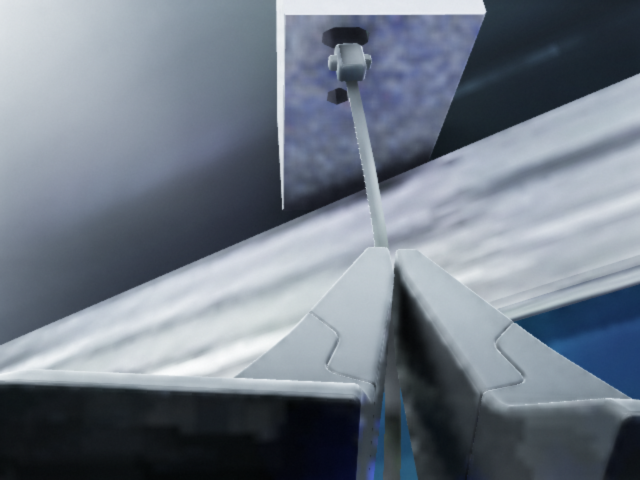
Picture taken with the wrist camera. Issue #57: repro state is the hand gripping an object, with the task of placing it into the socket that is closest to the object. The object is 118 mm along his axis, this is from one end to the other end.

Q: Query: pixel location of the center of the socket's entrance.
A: [345, 38]
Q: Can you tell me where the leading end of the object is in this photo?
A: [347, 49]
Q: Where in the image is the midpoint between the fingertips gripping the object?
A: [387, 273]
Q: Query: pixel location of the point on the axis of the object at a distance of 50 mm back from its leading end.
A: [369, 205]
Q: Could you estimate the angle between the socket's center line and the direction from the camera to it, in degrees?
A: 42.9°
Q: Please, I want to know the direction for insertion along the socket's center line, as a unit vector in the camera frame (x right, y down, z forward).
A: [-0.08, -0.88, 0.47]
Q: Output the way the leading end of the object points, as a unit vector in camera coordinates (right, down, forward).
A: [-0.07, -0.85, 0.53]
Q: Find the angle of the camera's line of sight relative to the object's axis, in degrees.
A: 39.9°
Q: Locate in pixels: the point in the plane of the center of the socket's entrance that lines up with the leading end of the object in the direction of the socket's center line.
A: [345, 34]
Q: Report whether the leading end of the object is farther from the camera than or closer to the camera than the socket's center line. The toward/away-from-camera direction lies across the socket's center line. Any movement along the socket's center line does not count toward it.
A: closer
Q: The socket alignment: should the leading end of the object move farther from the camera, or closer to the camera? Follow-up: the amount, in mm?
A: farther, 1.5 mm
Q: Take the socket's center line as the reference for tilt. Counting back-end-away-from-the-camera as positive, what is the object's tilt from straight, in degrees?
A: -4.0 degrees
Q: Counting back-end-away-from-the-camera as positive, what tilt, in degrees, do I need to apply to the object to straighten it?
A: 4.0 degrees
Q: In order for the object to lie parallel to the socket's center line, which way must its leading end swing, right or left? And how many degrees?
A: left, 0.1°
